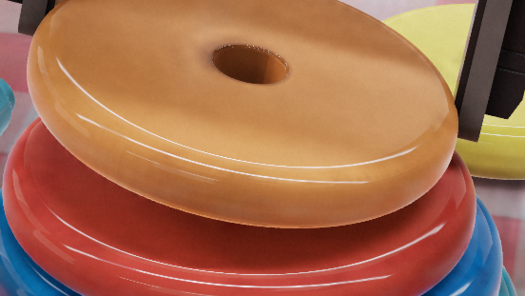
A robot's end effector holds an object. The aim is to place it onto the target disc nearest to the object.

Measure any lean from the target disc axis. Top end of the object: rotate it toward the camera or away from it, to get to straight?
Away

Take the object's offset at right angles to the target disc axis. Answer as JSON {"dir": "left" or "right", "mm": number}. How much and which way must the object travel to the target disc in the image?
{"dir": "right", "mm": 1.3}

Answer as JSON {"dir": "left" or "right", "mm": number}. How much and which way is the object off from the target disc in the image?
{"dir": "left", "mm": 1.3}

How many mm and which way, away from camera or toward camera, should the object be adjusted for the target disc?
1.0 mm away from the camera.

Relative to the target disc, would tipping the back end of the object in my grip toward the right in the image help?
No

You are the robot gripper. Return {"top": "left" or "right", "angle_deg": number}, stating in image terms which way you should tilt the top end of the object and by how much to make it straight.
{"top": "left", "angle_deg": 7}
